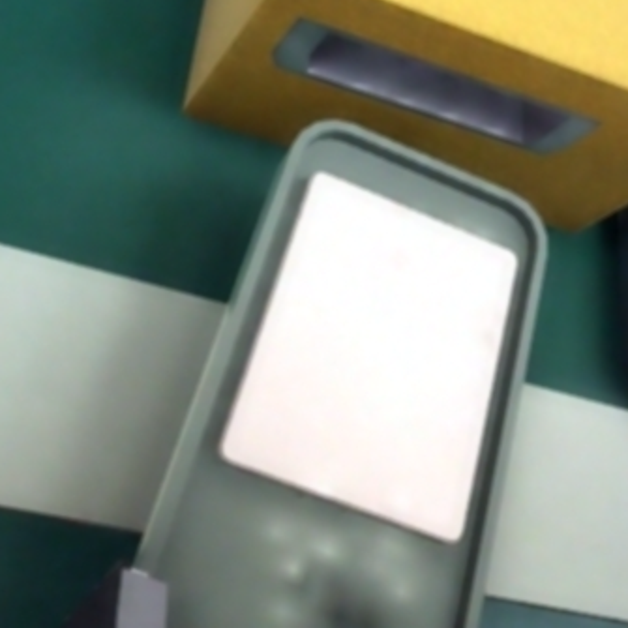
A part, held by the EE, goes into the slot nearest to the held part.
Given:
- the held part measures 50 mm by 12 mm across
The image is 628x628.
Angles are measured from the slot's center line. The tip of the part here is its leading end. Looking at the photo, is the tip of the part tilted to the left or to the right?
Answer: To the right.
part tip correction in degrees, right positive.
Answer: -10
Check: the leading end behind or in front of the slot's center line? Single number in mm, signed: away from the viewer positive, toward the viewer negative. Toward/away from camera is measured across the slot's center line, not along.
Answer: 4
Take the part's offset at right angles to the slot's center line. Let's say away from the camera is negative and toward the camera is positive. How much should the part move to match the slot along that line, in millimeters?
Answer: +4 mm
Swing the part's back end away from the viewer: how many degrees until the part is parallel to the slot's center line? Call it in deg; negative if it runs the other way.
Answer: 2
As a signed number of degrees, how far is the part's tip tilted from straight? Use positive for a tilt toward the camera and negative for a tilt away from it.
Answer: -2°
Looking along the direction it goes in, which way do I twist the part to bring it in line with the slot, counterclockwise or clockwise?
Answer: Twist it 6° clockwise.
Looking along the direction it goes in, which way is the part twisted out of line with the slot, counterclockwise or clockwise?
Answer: It's twisted 6° counterclockwise out of line.
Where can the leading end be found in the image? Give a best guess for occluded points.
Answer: (422, 170)
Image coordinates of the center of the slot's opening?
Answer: (437, 93)
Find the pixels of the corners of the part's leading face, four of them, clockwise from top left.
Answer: (329, 113), (534, 201), (507, 223), (311, 139)
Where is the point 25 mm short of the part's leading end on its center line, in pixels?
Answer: (388, 293)
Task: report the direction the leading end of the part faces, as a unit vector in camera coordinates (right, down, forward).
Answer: [0.25, -0.80, 0.54]
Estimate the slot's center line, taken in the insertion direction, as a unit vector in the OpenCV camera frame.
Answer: [0.08, -0.85, 0.53]
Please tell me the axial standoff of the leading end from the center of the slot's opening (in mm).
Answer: 15 mm
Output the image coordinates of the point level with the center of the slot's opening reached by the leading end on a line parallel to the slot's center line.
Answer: (426, 102)
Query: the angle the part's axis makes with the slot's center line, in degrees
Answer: 11°
